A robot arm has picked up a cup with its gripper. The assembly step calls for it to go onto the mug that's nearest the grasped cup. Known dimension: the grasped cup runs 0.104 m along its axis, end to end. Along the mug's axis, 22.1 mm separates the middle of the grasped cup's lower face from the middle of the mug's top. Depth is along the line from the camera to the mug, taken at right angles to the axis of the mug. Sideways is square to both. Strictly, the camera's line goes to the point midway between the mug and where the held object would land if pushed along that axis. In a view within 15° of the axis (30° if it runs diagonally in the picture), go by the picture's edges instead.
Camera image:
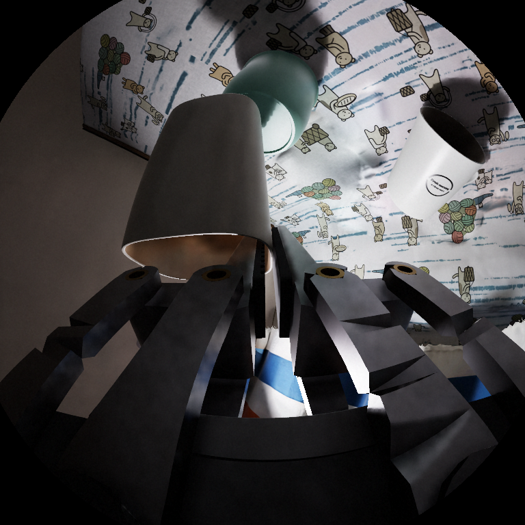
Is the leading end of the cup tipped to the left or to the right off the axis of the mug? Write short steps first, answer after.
Leading end at [217, 130]
50 mm back along its center line: [210, 178]
If it were straight, that would be at [187, 179]
The difference has a component of 20.7 px to the right
At about 1.57 px/mm, that's 20.7 / 1.57 = 13.2 mm
Its rear end leans asin(13.2 / 50) = 15° that way, so its leading end points to the left
Answer: left
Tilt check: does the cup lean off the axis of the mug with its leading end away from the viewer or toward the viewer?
away
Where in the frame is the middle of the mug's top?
[255, 126]
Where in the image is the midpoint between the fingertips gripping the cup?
[268, 246]
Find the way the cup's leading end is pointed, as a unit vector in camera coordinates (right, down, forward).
[-0.04, -0.96, 0.29]
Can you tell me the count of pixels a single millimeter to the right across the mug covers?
1.2
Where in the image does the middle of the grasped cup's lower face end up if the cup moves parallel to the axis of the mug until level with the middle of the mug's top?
[228, 115]
